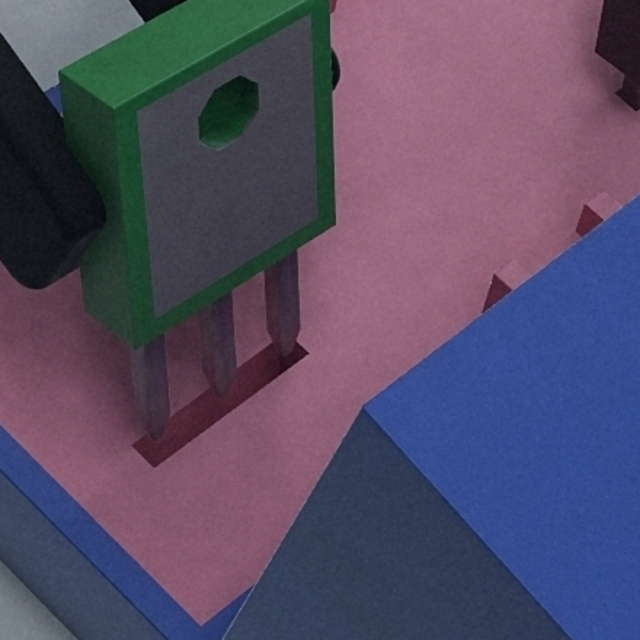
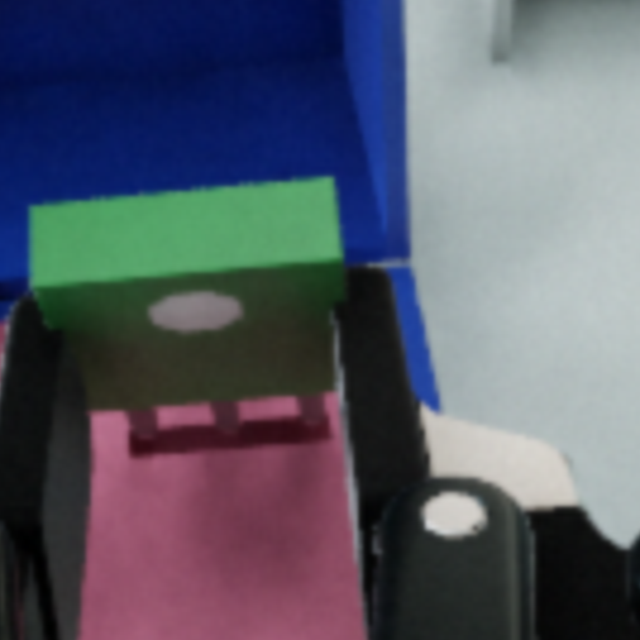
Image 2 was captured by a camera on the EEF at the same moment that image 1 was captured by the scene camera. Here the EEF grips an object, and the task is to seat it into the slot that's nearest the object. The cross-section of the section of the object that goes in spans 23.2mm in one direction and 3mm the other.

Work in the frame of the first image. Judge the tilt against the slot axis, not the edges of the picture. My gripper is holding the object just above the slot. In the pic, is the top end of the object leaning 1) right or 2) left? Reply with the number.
2
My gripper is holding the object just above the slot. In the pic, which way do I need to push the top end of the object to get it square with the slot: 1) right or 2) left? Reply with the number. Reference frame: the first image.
1
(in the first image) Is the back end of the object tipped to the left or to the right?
left
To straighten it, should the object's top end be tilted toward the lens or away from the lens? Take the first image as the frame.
Toward the lens, 12 degrees.
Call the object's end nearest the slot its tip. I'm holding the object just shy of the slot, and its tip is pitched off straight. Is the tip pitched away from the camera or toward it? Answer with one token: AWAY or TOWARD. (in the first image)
TOWARD
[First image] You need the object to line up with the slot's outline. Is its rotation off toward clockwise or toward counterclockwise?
It's off toward clockwise.
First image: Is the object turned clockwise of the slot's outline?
Yes.
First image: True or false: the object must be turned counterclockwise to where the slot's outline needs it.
True
